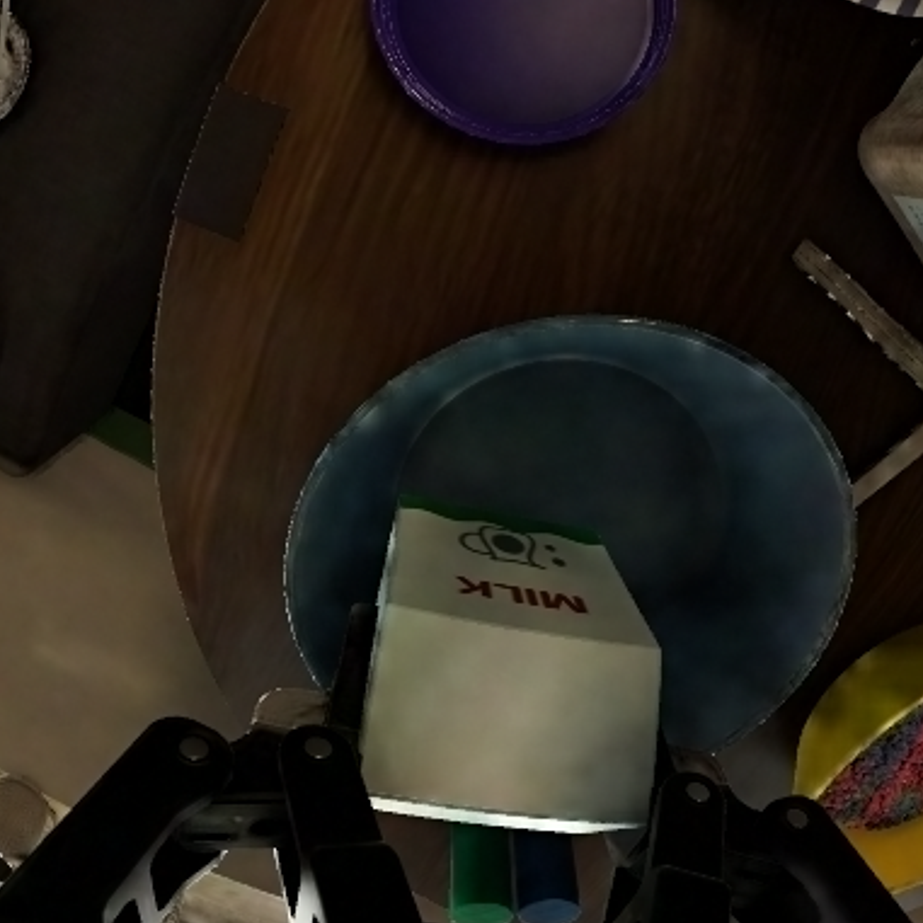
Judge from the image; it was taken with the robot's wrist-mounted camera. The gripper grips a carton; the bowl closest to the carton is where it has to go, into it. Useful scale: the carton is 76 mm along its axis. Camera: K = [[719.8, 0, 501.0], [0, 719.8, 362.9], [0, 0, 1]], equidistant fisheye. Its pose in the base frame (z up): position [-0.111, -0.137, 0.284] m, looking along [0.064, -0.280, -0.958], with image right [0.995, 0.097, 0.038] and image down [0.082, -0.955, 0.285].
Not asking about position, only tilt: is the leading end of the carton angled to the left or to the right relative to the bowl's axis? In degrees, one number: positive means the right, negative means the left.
-4
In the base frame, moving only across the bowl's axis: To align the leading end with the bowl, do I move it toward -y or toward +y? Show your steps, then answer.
Move to the right ≈ 27.9 mm, along [0.97, 0.22, 0.00]
Move away from the viewer ≈ 21.8 mm, along [0.22, -0.97, 0.00]
y: 27.9 × 0.22 + 21.8 × -0.97 = -15.0 mm
=> -y
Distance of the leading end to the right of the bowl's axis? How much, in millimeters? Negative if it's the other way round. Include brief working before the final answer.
Leading end at [478, 601], bowl at [583, 610]
Gap along the axis ≈ 18.9 mm
Pushed straight in, it lands at [477, 562]
Its miss has a component of 98.8 px to the left
Scale that way ≈ 3.54 px/mm
Offset = 98.8 / 3.54 = 27.9 mm
=> -27.9
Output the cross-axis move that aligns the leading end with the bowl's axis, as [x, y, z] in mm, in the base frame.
[32.1, -15.0, 0.0]
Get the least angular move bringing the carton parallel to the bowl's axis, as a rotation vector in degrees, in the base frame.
[7, -2, 0]
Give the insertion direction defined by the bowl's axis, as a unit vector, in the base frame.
[0.00, 0.00, -1.00]
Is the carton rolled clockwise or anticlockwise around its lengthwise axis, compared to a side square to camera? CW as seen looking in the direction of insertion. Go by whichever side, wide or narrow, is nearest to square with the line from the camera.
clockwise
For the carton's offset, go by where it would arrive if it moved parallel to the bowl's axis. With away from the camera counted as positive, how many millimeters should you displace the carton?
21.8 mm
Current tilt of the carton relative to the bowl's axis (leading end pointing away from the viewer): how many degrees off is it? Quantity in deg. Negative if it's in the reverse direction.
6
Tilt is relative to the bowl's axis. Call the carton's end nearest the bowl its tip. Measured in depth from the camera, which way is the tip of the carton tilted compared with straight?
Away from the camera
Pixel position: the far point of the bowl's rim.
[598, 791]
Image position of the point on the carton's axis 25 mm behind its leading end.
[485, 654]
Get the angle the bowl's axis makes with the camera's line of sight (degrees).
37
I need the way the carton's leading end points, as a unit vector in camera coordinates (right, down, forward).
[-0.09, -0.17, 0.98]
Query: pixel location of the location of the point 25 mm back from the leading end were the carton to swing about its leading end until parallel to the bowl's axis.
[479, 664]
